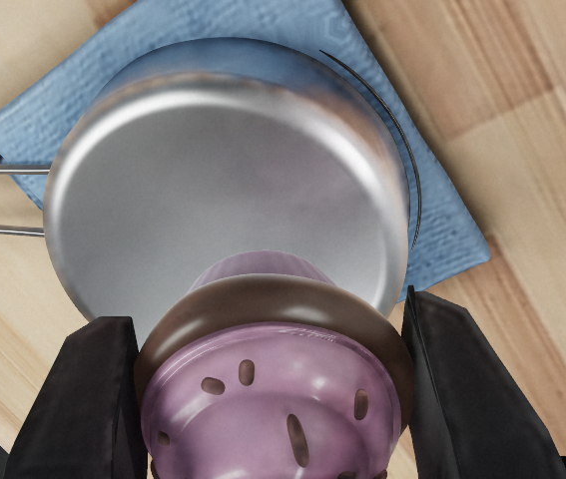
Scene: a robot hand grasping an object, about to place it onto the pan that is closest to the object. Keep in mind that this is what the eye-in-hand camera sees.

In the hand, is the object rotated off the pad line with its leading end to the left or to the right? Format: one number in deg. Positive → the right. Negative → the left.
-1.2

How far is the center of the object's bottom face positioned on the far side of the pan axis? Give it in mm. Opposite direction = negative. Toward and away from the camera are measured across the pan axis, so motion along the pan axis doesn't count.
-8.7

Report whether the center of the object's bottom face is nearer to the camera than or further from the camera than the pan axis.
nearer

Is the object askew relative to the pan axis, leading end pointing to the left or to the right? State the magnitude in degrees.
left, 12.4 degrees

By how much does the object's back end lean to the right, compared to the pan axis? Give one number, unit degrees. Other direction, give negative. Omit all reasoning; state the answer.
12.4
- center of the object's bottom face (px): [260, 305]
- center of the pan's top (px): [215, 259]
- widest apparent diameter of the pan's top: 357 px
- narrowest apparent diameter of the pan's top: 289 px
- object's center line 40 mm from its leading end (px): [276, 465]
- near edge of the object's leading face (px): [279, 246]
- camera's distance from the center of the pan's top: 17.6 cm
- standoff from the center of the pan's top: 23.1 mm
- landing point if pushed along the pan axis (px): [274, 245]
